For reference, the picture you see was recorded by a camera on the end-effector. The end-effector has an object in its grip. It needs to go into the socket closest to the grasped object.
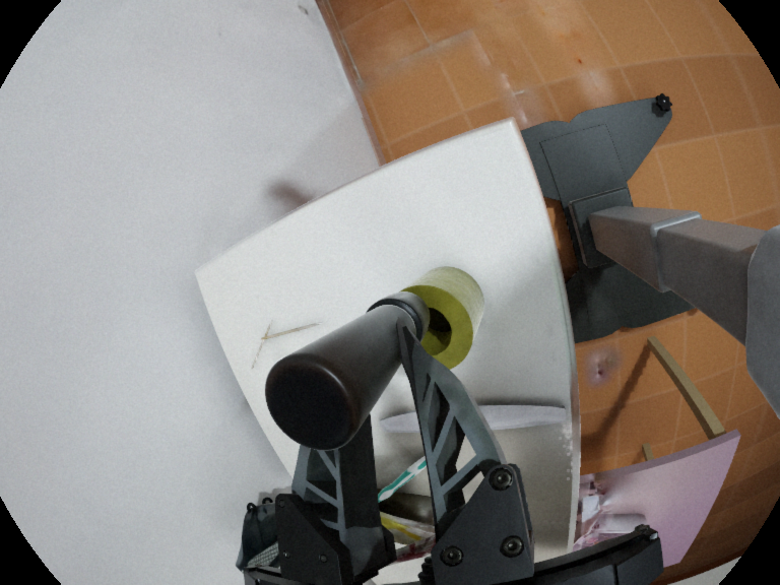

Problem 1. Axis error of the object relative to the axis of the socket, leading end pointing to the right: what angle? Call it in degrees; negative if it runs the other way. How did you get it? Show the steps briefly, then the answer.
Leading end at (405, 316)
50 mm back along its center line: (383, 337)
If it were straight, that would be at (366, 353)
The difference has a component of 16.2 px to the right
At about 2.03 px/mm, that's 16.2 / 2.03 = 8.0 mm
Its back end leans asin(8.0 / 50) = 9° that way, so its leading end points to the left
So: -9

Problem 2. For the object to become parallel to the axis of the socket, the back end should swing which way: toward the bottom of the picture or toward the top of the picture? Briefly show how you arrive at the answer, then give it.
Leading end at (405, 316)
50 mm back along its center line: (383, 337)
If it were straight, that would be at (366, 353)
The difference has a component of 17.7 px toward the top of the picture
At about 1.96 px/mm, that's 17.7 / 1.96 = 9.0 mm
Its back end leans asin(9.0 / 50) = 10° that way, so its leading end points toward the bottom of the picture
So: down

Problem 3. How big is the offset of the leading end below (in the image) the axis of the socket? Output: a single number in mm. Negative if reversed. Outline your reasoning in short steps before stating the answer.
Leading end at (405, 316), socket at (425, 331)
Gap along the axis ≈ 4.9 mm
Pushed straight in, it lands at (407, 313)
Its miss has a component of 15.0 px toward the top of the picture
Scale that way ≈ 1.5 px/mm
Offset = 15.0 / 1.5 = 10.0 mm
So: -10.0

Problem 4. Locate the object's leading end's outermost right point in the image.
(430, 319)

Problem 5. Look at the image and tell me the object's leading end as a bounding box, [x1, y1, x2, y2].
[380, 291, 430, 340]

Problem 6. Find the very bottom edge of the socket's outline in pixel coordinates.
(424, 355)

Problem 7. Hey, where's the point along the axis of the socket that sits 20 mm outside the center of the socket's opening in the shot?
(414, 345)

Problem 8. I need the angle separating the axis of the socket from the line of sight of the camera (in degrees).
29 degrees

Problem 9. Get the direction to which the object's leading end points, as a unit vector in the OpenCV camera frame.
[0.24, -0.11, 0.96]
